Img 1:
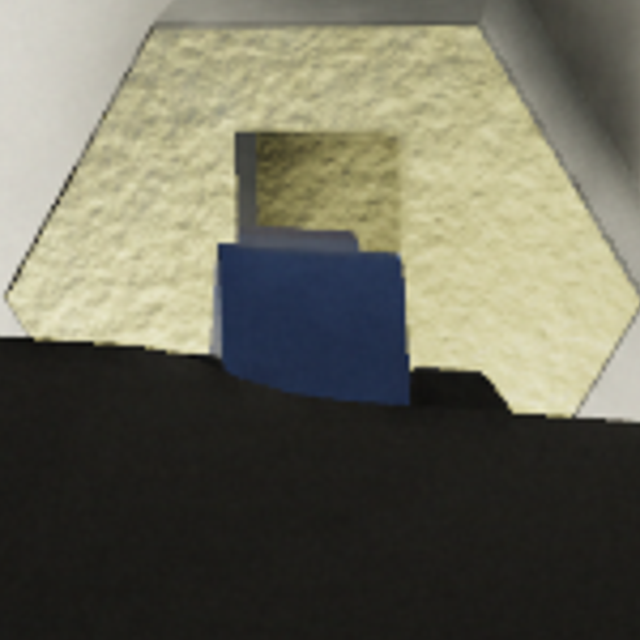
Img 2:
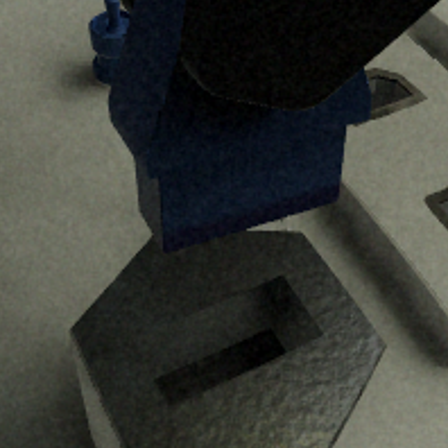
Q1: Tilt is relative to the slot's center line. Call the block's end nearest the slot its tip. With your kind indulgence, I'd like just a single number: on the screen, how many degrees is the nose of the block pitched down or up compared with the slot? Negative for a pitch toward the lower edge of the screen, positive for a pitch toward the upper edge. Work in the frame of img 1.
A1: +2°
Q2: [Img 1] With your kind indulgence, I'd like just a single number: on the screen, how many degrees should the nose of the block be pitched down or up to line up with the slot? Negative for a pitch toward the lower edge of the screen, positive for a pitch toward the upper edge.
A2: -2°
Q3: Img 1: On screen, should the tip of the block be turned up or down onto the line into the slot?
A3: down
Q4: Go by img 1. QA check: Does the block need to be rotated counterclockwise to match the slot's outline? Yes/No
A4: Yes
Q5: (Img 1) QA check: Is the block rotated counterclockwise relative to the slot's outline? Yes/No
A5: No
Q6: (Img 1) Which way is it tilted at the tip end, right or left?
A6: left
